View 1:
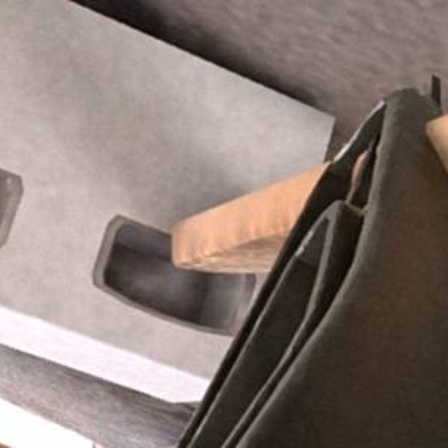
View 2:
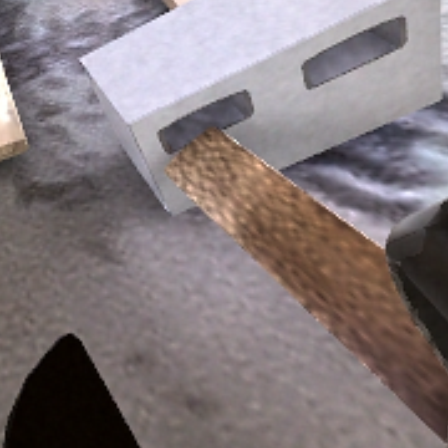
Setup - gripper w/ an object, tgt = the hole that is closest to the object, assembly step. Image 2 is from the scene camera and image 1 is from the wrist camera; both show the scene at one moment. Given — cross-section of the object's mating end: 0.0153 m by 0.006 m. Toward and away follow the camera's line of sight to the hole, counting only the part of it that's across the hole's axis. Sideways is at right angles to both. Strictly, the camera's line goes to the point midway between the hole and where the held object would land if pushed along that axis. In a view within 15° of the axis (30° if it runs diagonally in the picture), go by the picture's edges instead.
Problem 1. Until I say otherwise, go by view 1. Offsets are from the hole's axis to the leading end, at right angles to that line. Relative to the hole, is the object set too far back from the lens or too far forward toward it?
Too far back from the lens, 7.5 mm.

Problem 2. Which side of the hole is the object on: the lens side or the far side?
the far side

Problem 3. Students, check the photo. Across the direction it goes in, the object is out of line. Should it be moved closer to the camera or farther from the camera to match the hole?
Closer

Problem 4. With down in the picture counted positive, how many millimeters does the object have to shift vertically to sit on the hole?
2.2 mm

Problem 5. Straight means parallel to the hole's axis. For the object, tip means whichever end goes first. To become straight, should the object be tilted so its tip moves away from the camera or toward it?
It should be tilted so its tip moves toward the camera.

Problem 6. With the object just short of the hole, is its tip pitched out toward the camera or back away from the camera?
Back away from the camera

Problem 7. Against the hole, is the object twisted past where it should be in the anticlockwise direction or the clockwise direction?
anticlockwise

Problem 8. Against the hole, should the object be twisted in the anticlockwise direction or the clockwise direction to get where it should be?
clockwise

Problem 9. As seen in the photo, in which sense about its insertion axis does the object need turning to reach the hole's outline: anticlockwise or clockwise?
clockwise
